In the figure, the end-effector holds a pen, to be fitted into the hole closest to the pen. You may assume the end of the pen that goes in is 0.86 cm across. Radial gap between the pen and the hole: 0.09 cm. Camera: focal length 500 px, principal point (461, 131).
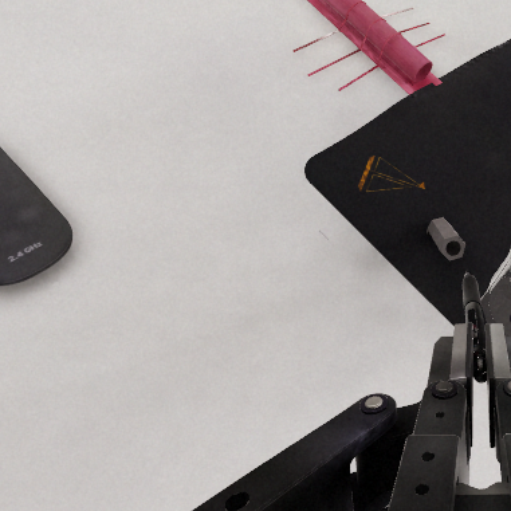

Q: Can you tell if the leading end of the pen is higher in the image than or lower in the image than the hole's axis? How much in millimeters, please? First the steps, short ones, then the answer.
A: Leading end at (468, 270), hole at (453, 248)
Gap along the axis ≈ 40.2 mm
Pushed straight in, it lands at (455, 251)
Its miss has a component of 3.6 px down in the image
Scale that way ≈ 1.44 px/mm
Offset = 3.6 / 1.44 = 2.5 mm
Final answer: Lower, 2.5 mm

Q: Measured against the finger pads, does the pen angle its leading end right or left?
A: Left

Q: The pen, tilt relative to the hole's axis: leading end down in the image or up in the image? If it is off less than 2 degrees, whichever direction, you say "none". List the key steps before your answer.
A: Leading end at (468, 270)
50 mm back along its center line: (471, 297)
If it were straight, that would be at (489, 302)
The difference has a component of 5.6 px up in the image
At about 1.93 px/mm, that's 5.6 / 1.93 = 2.9 mm
Its rear end leans asin(2.9 / 50) = 3° that way, so its leading end points down in the image
Final answer: Down

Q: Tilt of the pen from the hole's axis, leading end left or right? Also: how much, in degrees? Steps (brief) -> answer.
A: Leading end at (468, 270)
50 mm back along its center line: (471, 297)
If it were straight, that would be at (489, 302)
The difference has a component of 17.8 px left
At about 1.91 px/mm, that's 17.8 / 1.91 = 9.3 mm
Its rear end leans asin(9.3 / 50) = 11° that way, so its leading end points right
Final answer: Right, 11 degrees
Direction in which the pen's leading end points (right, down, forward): [-0.02, 0.01, 1.00]
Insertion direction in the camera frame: [-0.21, -0.05, 0.98]
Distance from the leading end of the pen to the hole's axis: 2.9 mm
